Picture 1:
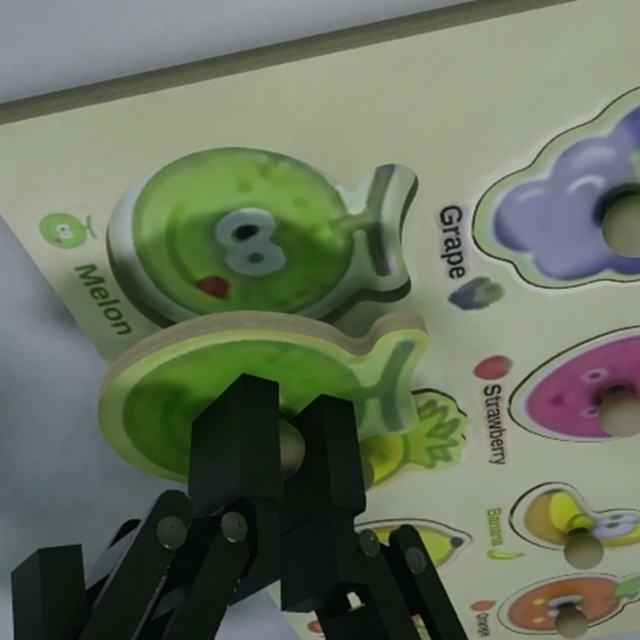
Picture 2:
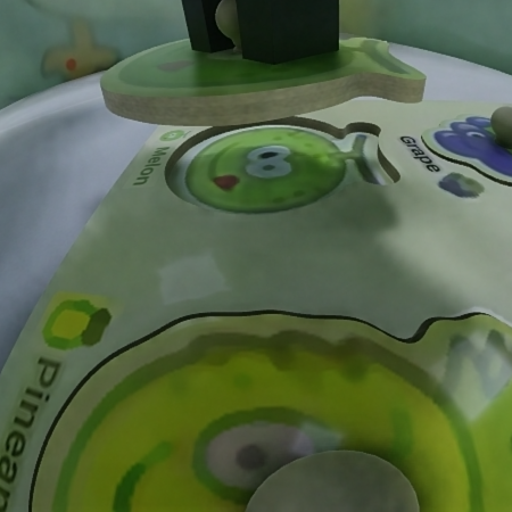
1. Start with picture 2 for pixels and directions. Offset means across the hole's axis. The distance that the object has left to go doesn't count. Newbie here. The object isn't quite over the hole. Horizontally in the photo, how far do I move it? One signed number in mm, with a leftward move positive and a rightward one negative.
-2.8 mm
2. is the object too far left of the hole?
yes
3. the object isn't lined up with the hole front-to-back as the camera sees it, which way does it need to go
back, away from the camera
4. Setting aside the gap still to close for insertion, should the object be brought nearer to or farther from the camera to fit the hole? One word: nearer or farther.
farther
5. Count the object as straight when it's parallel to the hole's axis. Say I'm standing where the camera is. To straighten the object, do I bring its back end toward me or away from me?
Away
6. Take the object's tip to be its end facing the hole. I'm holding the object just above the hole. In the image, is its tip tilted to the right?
No
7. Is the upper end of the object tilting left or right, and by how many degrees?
Right, 3 degrees
